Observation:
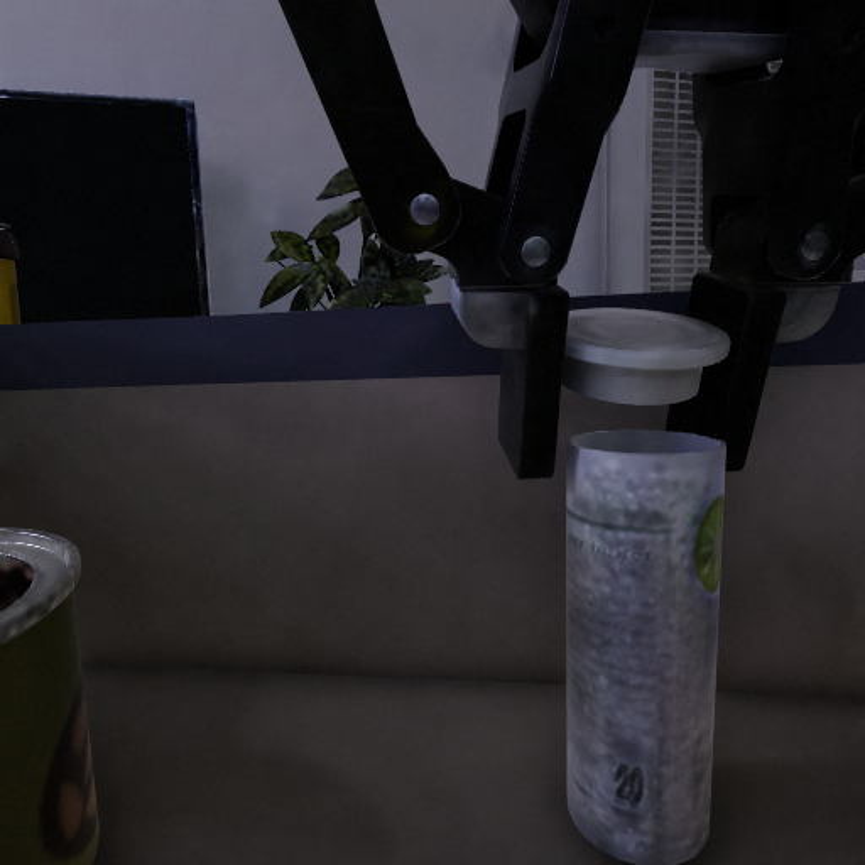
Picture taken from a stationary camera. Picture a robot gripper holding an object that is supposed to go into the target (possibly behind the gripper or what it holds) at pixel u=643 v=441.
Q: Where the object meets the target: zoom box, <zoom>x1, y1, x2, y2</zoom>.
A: <zoom>470, 210, 800, 540</zoom>
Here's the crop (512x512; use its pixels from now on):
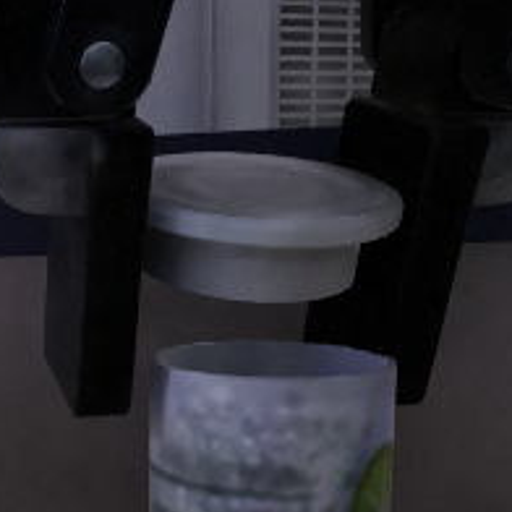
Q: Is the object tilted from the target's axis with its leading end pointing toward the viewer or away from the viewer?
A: away
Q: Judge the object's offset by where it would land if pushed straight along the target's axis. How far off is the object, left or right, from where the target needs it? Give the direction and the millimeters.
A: 3.5 mm left
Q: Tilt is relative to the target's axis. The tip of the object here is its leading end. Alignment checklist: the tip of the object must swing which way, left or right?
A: right
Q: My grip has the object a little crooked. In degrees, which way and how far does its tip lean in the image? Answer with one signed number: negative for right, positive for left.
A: 7°
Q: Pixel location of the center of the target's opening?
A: (268, 358)
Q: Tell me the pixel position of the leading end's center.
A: (241, 264)
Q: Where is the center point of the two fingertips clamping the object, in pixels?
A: (223, 386)
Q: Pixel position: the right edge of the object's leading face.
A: (353, 275)
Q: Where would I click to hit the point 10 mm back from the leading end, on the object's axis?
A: (252, 188)
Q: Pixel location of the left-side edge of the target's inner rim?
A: (156, 355)
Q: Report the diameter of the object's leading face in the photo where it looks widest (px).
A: 220
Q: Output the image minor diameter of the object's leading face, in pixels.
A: 66
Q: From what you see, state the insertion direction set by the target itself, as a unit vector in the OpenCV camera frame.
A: [0.03, 0.99, 0.15]
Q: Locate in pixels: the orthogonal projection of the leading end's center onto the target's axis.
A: (269, 265)
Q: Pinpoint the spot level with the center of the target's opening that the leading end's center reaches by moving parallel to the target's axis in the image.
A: (239, 353)
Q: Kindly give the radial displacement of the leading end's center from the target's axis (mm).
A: 4.8
